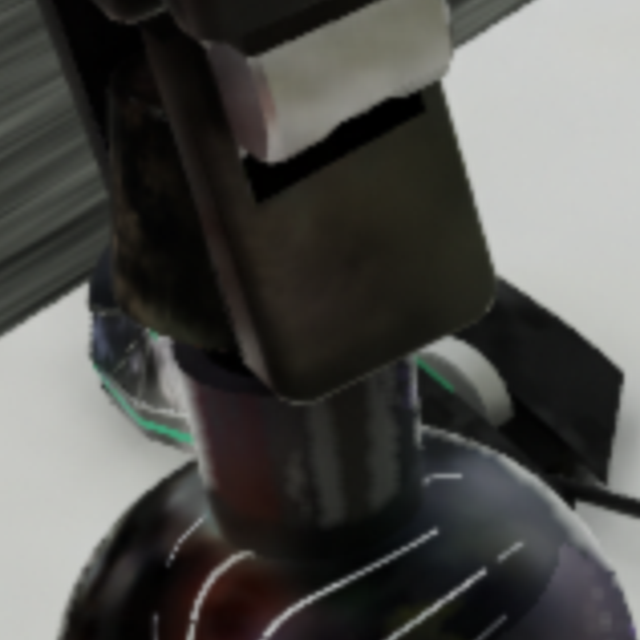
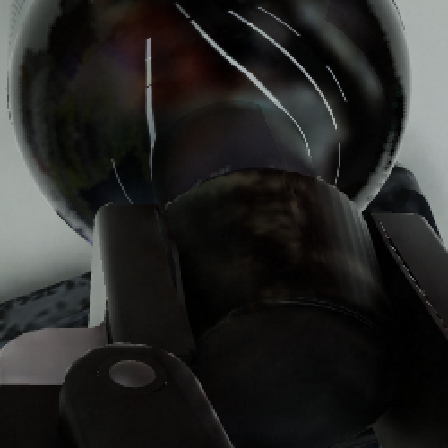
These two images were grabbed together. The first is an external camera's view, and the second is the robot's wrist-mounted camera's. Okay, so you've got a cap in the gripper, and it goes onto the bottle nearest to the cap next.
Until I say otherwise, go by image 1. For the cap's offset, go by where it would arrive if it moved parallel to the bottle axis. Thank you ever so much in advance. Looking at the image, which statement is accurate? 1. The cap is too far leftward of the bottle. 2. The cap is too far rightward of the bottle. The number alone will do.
1
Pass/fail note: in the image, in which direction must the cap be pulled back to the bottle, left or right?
Right
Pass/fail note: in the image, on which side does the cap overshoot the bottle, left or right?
Left
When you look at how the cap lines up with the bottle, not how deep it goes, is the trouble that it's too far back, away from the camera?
No
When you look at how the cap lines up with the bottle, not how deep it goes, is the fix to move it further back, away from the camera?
Yes
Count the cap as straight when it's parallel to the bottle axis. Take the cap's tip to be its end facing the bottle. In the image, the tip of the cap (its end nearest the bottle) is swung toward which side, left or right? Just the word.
left
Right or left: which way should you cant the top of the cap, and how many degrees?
Left, 8 degrees
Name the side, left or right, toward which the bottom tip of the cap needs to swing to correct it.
right
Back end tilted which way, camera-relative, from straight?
Away from the camera.
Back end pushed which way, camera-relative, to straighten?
Toward the camera.
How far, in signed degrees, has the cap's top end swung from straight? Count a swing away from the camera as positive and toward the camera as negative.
+3°
